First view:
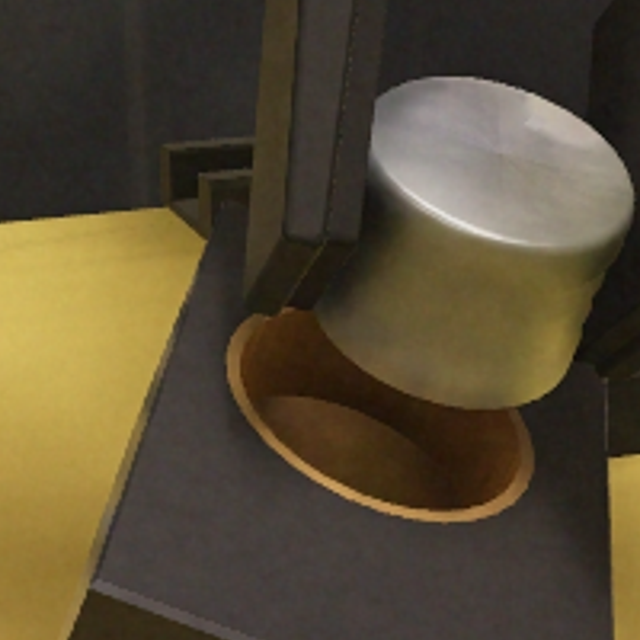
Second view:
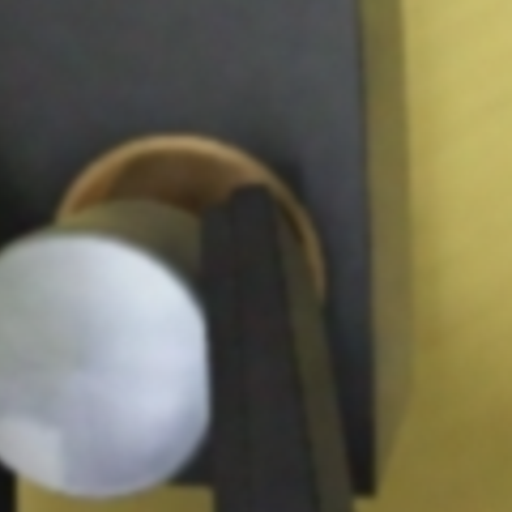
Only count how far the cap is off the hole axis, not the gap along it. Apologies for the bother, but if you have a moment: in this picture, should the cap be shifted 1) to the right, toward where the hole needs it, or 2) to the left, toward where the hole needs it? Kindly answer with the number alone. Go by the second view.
1
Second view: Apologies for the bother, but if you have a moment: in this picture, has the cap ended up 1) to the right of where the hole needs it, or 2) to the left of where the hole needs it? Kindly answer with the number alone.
2
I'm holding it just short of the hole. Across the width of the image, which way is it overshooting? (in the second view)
To the left.
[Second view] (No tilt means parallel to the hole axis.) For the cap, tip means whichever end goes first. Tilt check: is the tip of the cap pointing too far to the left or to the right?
left
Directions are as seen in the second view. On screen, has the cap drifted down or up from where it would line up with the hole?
Down
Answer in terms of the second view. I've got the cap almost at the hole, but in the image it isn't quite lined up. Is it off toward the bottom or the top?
bottom
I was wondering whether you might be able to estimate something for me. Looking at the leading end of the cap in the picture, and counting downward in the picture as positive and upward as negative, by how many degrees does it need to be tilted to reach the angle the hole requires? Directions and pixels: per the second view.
-6°
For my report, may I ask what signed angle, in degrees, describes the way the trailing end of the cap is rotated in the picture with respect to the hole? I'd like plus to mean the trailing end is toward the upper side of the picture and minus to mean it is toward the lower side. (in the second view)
+6°
